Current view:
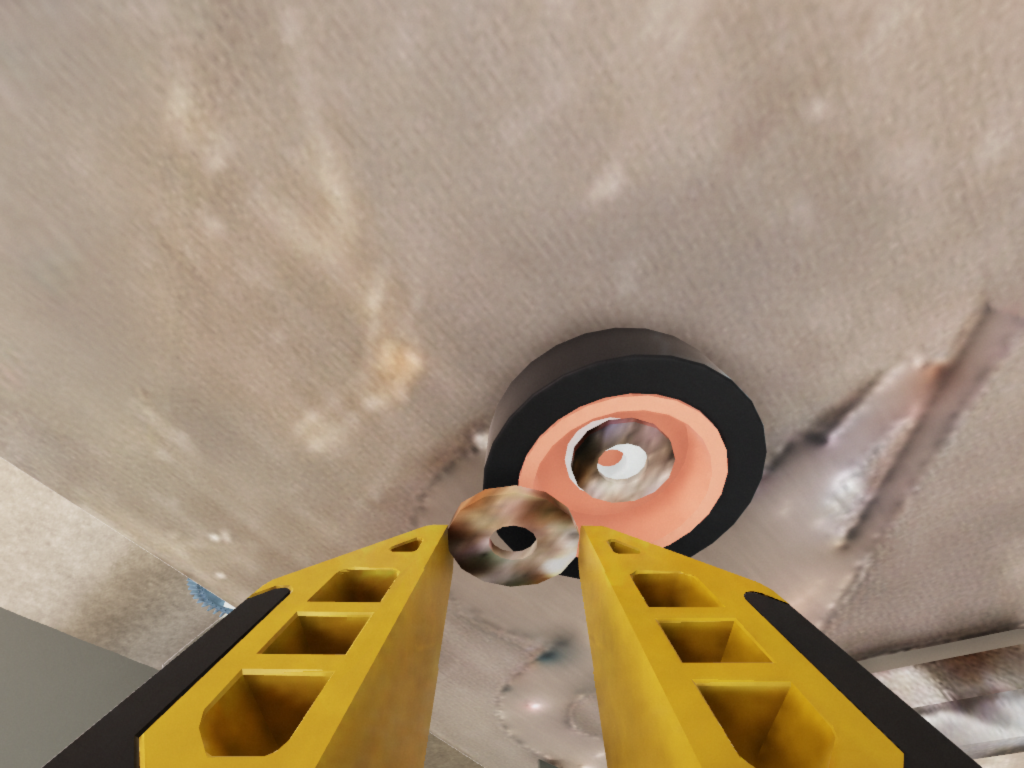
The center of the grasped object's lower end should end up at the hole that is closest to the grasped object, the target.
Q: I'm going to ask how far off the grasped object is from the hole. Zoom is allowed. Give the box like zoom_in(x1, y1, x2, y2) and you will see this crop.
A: zoom_in(120, 150, 700, 730)
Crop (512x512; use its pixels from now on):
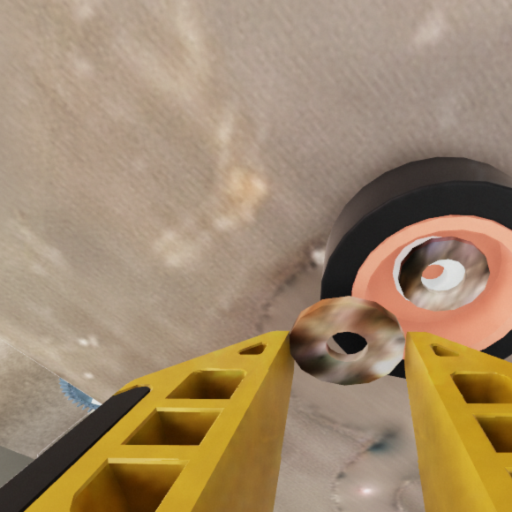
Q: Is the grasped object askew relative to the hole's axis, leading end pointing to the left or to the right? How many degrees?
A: left, 1°
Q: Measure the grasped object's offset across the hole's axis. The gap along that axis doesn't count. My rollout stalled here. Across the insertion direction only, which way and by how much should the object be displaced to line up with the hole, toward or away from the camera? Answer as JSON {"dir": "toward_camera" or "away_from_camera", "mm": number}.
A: {"dir": "toward_camera", "mm": 1}
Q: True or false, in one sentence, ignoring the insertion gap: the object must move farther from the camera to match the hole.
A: False, it must not move farther from the camera.
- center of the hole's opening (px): (441, 298)
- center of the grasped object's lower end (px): (347, 340)
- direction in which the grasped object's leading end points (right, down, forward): [0.01, -0.44, 0.90]
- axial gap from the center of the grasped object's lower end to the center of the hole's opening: 11 mm
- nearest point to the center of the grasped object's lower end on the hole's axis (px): (451, 326)
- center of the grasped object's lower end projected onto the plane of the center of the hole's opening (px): (347, 311)
